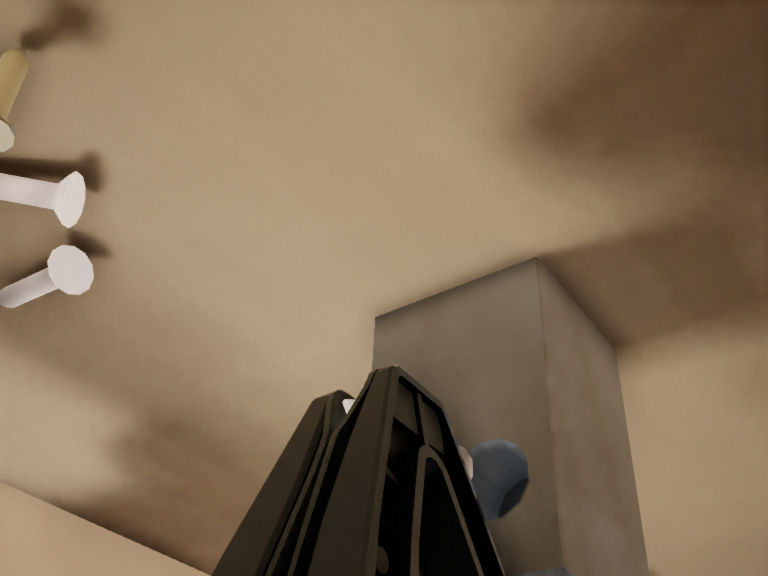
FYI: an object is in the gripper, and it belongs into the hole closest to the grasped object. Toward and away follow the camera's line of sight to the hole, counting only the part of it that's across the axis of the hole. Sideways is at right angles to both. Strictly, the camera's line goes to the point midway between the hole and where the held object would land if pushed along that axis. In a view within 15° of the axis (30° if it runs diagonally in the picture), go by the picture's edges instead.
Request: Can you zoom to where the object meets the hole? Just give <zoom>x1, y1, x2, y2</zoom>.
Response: <zoom>240, 246, 570, 576</zoom>
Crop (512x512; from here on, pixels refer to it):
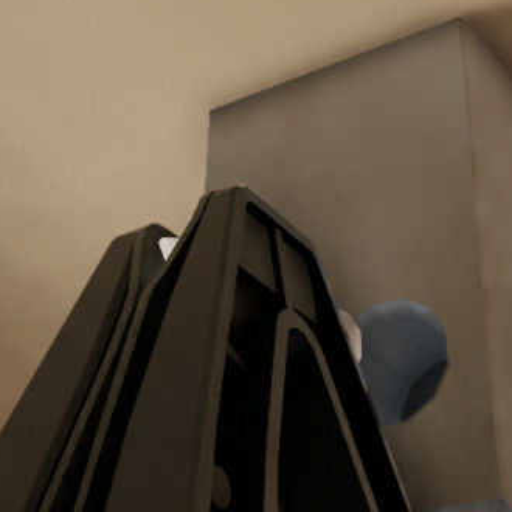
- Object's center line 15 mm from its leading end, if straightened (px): (228, 289)
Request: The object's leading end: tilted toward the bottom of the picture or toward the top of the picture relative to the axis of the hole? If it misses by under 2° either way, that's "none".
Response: none
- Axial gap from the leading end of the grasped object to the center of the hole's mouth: 13 mm
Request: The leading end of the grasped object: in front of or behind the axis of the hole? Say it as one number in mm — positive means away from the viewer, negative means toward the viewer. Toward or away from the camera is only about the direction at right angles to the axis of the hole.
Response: -3
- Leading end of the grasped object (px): (319, 355)
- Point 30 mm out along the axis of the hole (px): (220, 231)
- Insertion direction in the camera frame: [0.57, 0.52, 0.63]
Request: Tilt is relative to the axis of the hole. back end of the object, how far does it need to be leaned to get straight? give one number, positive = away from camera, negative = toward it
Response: +2°
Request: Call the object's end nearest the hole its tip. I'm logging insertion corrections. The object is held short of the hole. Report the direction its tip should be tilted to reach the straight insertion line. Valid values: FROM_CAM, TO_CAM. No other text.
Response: TO_CAM
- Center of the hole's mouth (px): (387, 361)
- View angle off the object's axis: 38°
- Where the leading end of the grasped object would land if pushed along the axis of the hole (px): (386, 405)
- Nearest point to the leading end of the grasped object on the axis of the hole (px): (321, 310)
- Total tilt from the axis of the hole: 2°
